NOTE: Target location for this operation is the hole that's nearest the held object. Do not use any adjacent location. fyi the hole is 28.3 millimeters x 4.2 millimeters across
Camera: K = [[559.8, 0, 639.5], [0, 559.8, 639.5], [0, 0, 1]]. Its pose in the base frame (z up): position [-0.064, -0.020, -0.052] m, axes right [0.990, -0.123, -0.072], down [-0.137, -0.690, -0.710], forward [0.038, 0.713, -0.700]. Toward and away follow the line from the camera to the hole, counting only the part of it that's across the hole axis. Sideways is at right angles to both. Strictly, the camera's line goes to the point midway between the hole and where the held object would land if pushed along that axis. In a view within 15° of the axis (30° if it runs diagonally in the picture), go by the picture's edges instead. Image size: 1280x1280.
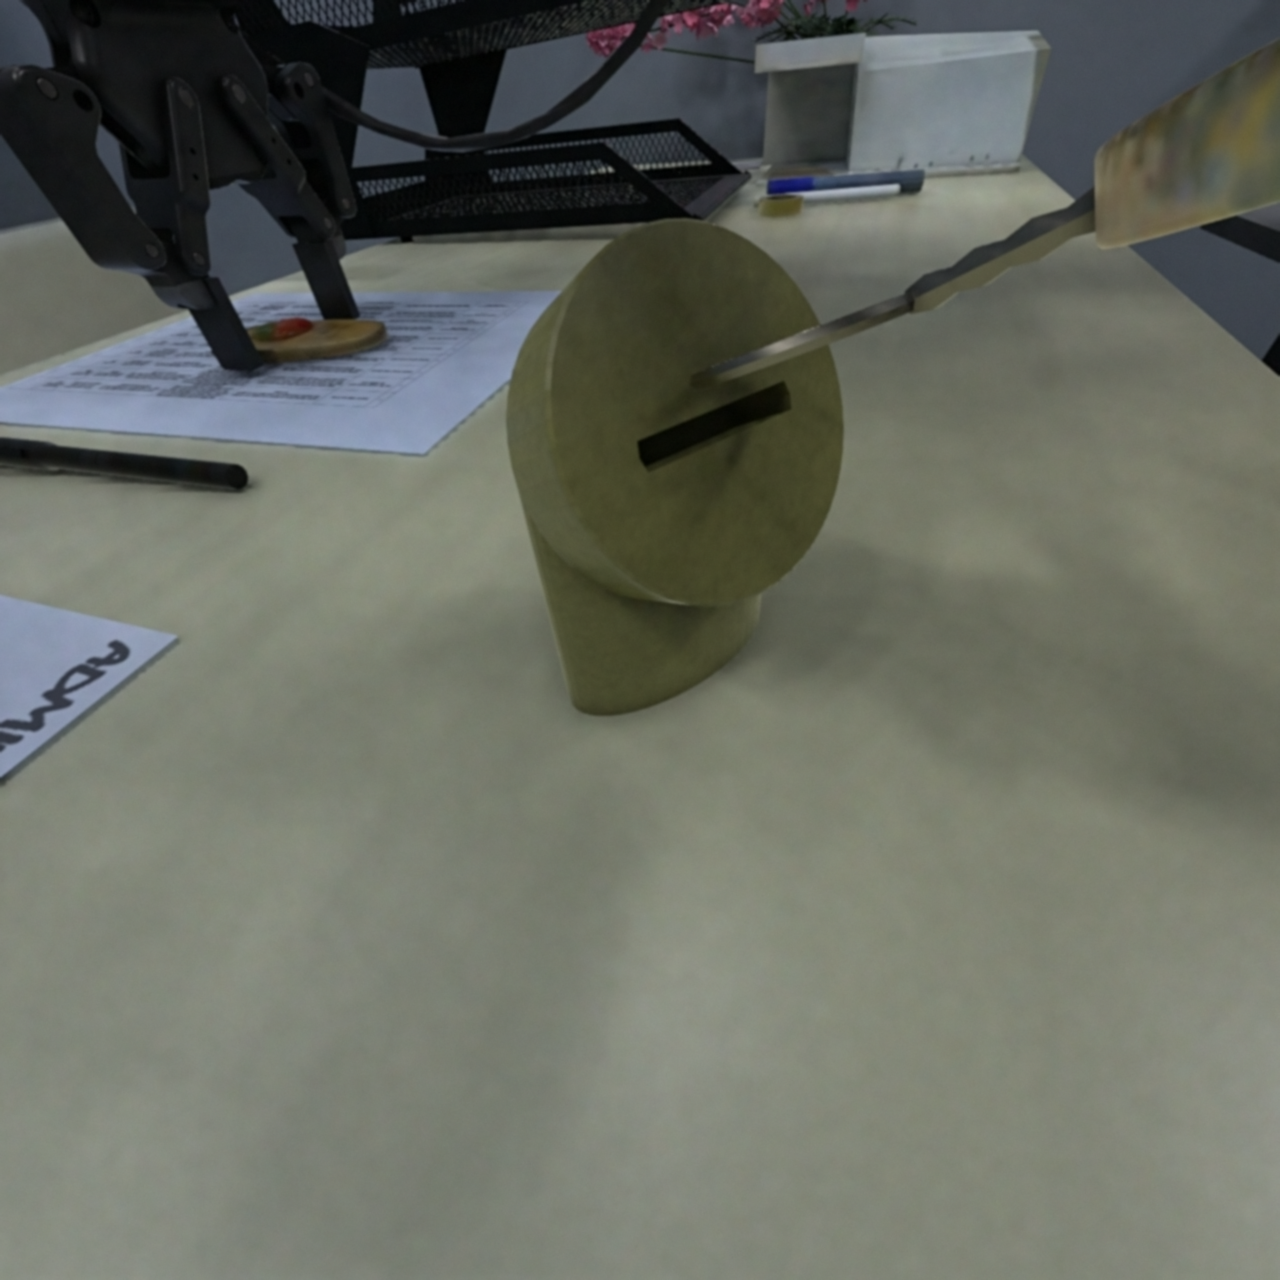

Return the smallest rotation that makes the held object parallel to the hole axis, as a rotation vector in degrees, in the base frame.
[-3, -1, 2]

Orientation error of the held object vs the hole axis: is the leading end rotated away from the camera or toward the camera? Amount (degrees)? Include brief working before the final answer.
If it were straight, the held object would be seen about 42° from end-on
It's seen about 39° from end-on
Its rear end leans 42 - 39 = 3° toward the camera, so its leading end points away from the camera
Final answer: Away, 3°

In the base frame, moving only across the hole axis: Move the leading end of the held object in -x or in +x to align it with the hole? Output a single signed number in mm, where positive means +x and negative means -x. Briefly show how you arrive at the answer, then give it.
Move down in the image ≈ 6.3 mm, along [0.24, -0.41, -0.88]
Move away from the camera ≈ -2.6 mm, along [0.86, 0.51, 0.00]
x: 6.3 × 0.24 + -2.6 × 0.86 = -0.7 mm
Final answer: -0.7

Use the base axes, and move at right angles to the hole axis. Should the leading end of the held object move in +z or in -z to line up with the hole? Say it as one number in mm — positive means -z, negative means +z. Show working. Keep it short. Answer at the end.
Move down in the image ≈ 6.3 mm, along [0.24, -0.41, -0.88]
Move away from the camera ≈ -2.6 mm, along [0.86, 0.51, 0.00]
z: 6.3 × -0.88 + -2.6 × 0.0 = -5.5 mm
Final answer: 5.5

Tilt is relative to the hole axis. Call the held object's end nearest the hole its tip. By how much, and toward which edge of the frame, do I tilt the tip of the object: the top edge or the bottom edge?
3° toward the bottom edge

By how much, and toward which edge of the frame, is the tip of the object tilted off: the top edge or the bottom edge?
3° toward the top edge

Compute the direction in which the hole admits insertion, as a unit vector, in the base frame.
[-0.44, 0.76, -0.48]
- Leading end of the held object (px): x=727, y=368
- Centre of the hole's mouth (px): x=720, y=423
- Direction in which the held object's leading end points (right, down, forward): [-0.49, -0.19, 0.85]
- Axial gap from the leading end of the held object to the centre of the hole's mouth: 1.6 mm
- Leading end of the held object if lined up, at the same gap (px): x=727, y=421
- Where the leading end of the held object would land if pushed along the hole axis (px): x=719, y=371
